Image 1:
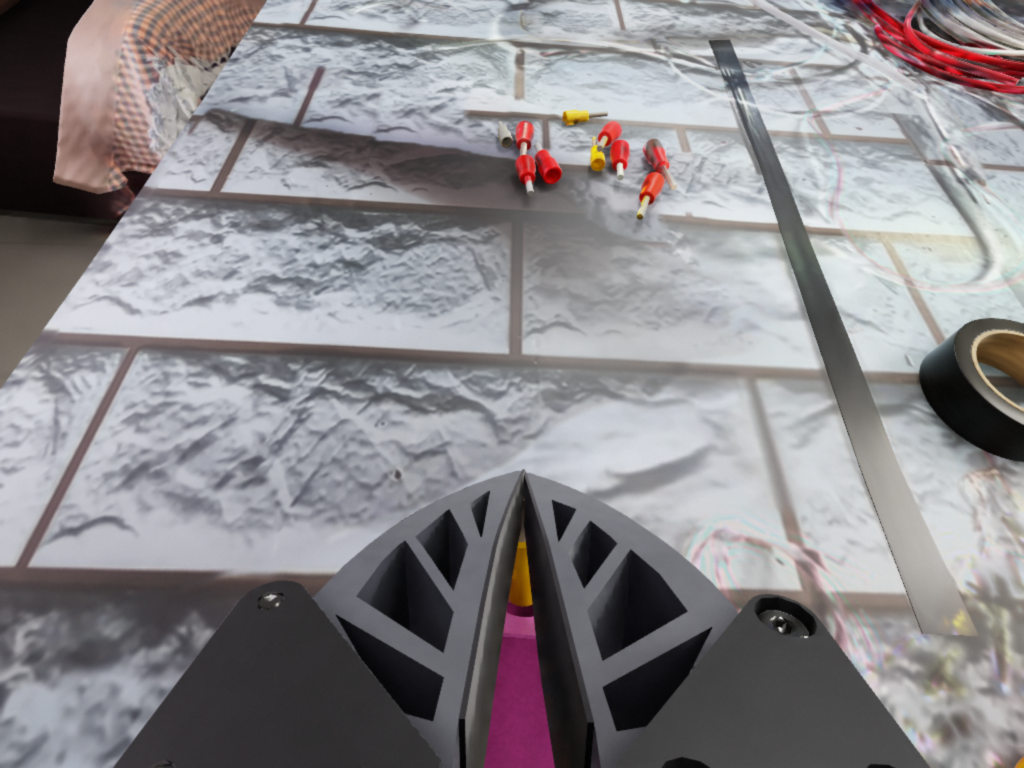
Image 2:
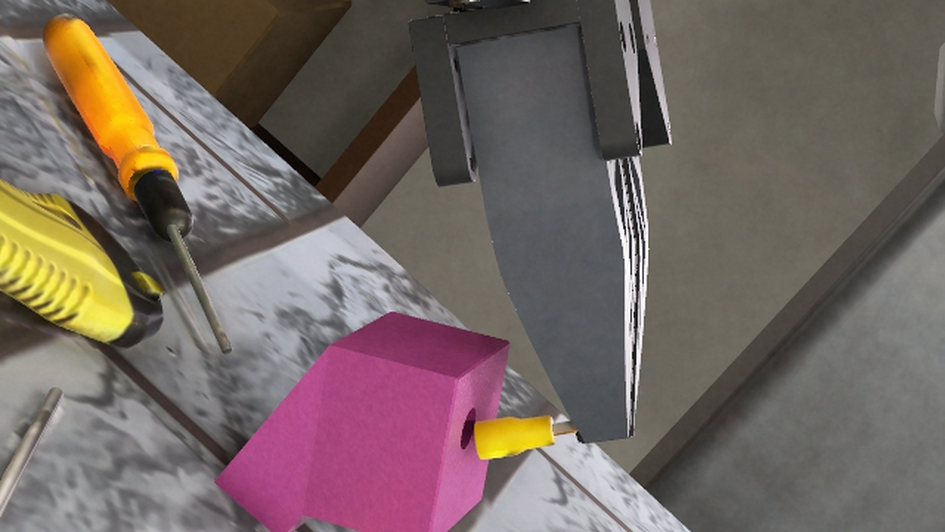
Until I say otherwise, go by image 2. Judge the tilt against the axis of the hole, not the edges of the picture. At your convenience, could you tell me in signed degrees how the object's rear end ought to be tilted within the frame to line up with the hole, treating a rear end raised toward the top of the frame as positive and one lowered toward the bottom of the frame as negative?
-23°

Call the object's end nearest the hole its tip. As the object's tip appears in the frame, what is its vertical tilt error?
Tip tilted down

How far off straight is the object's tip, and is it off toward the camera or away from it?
3°, toward the camera

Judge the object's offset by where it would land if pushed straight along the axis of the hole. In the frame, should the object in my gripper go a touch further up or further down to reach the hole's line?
up
